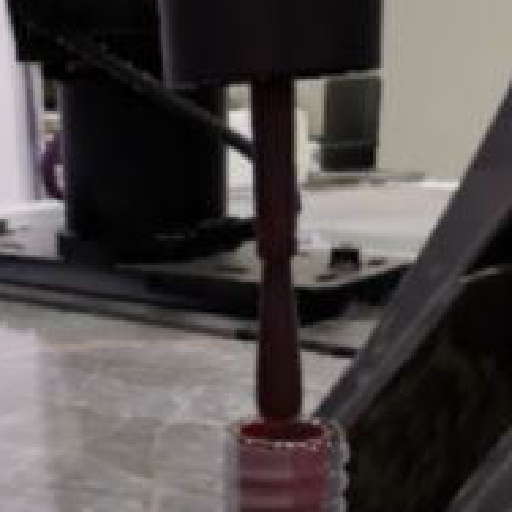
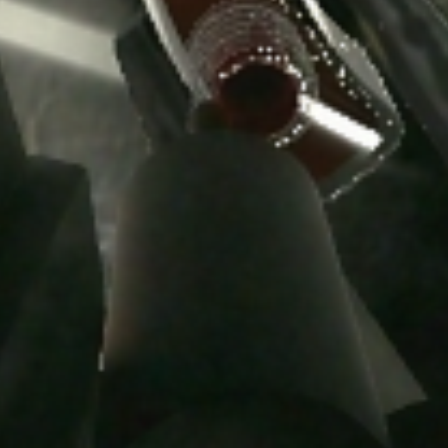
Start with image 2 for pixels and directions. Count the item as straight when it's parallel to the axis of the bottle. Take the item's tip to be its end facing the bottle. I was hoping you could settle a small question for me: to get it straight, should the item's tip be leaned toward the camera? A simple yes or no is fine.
Yes
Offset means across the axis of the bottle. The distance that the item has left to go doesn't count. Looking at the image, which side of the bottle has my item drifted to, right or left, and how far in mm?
Left, 4.7 mm
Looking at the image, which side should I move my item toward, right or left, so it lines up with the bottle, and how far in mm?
Right, 4.7 mm
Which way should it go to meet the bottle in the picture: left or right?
Right
